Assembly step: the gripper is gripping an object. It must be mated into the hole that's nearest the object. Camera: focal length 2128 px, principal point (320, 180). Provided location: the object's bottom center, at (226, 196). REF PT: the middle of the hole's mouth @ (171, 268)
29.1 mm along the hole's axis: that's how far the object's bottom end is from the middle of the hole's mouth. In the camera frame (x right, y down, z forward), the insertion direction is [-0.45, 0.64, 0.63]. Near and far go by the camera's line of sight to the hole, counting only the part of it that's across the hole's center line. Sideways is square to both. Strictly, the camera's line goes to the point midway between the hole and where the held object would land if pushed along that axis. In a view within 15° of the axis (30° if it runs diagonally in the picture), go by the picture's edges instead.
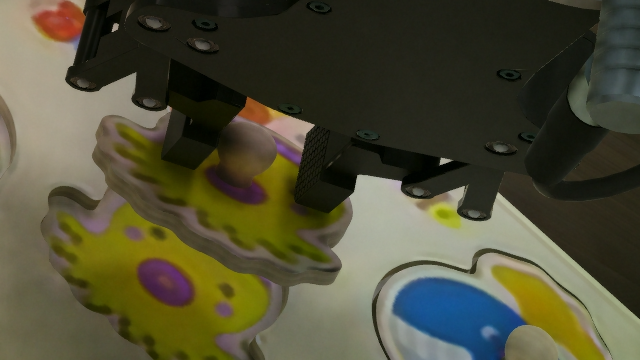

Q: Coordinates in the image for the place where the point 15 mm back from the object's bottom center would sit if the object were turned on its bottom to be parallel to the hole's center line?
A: (257, 151)
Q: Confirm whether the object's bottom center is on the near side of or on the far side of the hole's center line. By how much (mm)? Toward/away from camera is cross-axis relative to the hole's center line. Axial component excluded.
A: Near side, 3.3 mm
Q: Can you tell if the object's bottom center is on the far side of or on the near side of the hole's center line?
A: Near side
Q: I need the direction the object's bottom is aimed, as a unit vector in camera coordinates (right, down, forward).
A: [-0.40, 0.79, 0.46]
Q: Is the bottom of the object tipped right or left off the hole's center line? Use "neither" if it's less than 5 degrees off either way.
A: Right
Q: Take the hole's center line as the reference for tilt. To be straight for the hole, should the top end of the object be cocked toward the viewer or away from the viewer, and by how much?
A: Toward the viewer, 11.4°
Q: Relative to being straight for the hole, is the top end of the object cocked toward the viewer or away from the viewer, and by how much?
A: Away from the viewer, 11.4°
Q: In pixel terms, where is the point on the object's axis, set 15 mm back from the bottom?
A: (253, 139)
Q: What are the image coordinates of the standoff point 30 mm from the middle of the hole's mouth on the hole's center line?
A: (229, 182)
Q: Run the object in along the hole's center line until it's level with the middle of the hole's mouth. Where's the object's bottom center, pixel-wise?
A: (170, 280)
